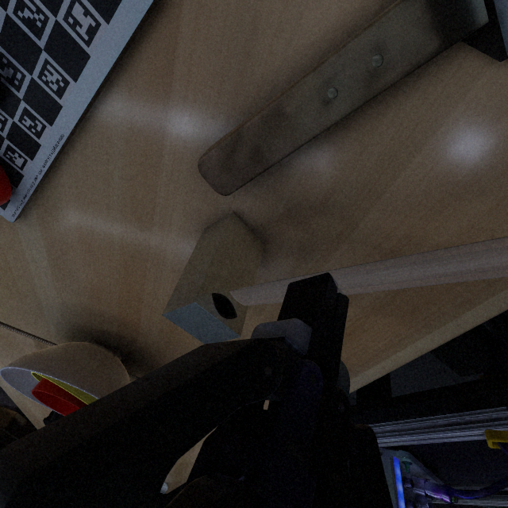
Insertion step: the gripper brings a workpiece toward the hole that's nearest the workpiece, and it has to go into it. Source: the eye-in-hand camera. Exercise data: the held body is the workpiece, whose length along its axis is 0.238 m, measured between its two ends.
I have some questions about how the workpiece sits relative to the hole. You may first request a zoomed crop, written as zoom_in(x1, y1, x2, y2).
zoom_in(210, 250, 310, 350)
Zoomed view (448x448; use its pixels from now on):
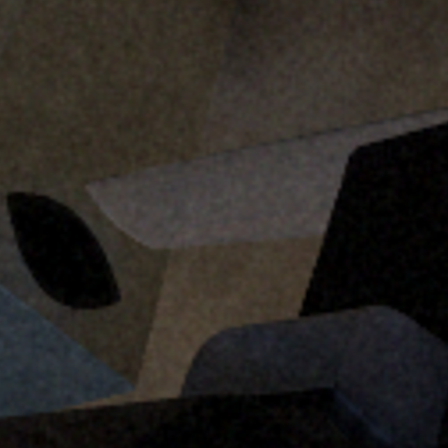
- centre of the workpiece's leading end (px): (118, 217)
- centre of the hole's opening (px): (63, 254)
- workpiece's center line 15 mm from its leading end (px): (196, 205)
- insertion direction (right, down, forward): [-0.75, 0.34, 0.57]
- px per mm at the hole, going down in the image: 8.1
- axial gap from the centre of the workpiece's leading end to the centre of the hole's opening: 3.2 mm
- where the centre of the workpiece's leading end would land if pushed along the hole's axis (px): (101, 223)

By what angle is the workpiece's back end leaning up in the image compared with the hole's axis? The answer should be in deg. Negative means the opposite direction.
-7.0

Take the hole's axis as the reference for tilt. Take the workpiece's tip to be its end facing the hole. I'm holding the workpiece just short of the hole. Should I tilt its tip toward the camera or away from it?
Toward the camera.

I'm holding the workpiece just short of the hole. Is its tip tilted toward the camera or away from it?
Away from the camera.

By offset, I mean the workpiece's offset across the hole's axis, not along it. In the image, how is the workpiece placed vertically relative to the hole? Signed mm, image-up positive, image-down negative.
+2.0 mm

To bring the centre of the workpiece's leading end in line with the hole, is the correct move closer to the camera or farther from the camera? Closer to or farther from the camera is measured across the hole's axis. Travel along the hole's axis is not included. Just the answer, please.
closer
